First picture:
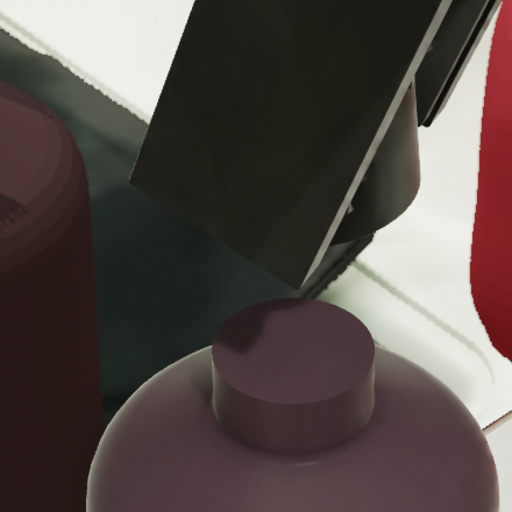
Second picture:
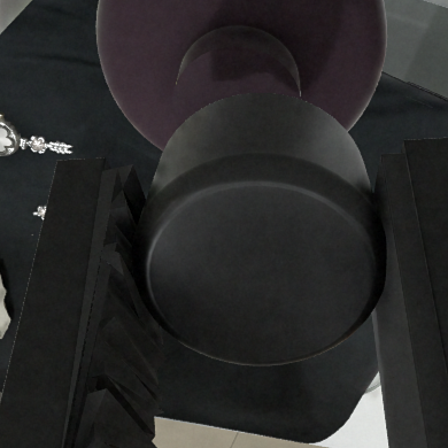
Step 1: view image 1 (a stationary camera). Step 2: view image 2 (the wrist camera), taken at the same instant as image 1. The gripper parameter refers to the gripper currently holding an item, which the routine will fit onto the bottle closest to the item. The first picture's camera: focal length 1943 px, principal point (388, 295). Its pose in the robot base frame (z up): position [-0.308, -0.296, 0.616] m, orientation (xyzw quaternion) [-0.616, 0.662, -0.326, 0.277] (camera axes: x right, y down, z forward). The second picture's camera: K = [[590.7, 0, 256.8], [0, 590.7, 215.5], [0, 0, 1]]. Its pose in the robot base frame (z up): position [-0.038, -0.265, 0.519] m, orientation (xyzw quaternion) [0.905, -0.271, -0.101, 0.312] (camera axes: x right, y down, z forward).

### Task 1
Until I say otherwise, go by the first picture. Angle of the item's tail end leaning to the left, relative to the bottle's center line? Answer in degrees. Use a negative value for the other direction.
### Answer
6
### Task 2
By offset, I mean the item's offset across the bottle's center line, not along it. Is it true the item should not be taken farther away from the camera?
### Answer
Yes
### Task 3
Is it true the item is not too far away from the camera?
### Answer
No
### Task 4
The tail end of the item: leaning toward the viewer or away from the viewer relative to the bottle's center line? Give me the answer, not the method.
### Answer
Away
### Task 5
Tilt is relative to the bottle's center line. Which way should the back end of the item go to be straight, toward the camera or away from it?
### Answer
Toward the camera, by 3°.
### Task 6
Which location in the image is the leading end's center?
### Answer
(309, 186)
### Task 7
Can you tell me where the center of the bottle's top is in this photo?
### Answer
(293, 348)
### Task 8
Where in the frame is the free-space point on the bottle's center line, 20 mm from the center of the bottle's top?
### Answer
(294, 250)
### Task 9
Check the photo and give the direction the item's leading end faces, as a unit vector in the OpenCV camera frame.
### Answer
[0.06, 0.80, 0.59]
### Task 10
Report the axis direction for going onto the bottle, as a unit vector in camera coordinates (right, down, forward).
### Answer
[-0.03, 0.77, 0.63]
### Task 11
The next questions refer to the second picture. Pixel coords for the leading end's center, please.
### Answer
(261, 191)
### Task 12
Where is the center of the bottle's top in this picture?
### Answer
(237, 109)
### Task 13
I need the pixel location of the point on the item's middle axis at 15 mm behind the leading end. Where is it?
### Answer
(260, 244)
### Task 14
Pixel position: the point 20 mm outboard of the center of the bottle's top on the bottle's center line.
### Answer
(232, 163)
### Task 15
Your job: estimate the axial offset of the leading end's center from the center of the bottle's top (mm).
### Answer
28.8
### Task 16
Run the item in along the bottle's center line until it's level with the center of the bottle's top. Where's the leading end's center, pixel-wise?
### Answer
(262, 107)
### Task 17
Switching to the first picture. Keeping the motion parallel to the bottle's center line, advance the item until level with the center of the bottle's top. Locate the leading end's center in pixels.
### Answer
(307, 330)
